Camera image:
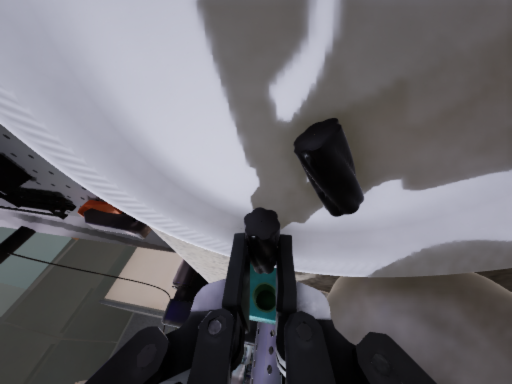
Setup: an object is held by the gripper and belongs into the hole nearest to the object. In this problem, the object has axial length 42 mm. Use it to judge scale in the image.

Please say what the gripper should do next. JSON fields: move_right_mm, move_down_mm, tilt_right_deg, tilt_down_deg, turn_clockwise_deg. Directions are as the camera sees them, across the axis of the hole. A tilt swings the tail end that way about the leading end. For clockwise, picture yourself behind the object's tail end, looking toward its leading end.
{"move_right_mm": -0.9, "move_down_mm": 9.6, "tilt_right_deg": -1, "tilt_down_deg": 2, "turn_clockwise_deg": 0}

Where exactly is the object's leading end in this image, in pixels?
(263, 261)

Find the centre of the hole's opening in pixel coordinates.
(265, 296)

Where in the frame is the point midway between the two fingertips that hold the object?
(261, 247)

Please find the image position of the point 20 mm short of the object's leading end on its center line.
(261, 245)

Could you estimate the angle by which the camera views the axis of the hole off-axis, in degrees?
12

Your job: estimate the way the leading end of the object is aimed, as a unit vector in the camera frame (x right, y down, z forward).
[0.07, 0.69, 0.72]

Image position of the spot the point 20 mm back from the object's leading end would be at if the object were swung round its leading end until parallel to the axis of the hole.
(261, 246)

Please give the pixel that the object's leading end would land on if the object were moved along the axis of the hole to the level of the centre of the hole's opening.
(266, 282)
